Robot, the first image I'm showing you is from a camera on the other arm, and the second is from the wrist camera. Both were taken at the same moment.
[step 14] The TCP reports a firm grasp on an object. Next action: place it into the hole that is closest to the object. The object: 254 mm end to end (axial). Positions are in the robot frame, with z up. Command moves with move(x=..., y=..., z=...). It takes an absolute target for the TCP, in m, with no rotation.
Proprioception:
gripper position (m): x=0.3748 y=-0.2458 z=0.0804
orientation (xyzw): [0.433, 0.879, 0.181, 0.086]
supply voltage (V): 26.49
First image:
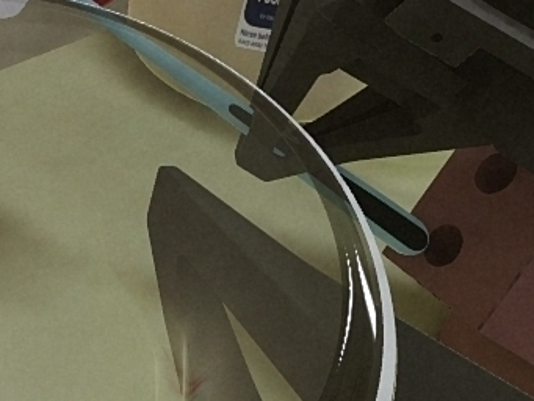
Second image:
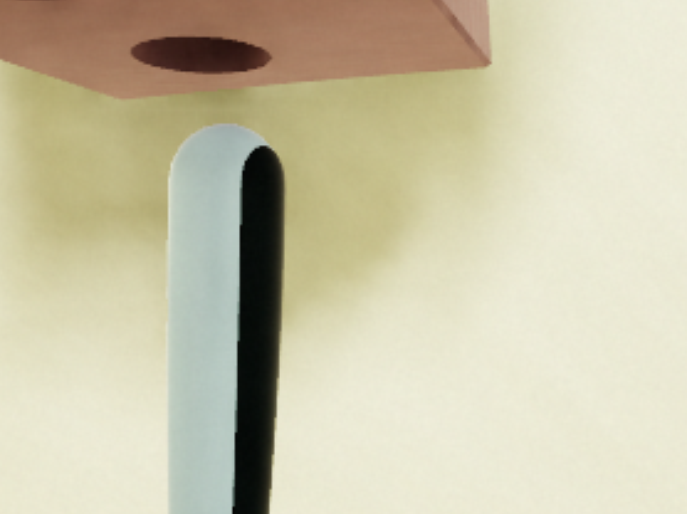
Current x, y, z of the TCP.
x=0.3748 y=-0.2458 z=0.0804

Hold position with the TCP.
move(x=0.3748, y=-0.2458, z=0.0804)

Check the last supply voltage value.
26.49 V
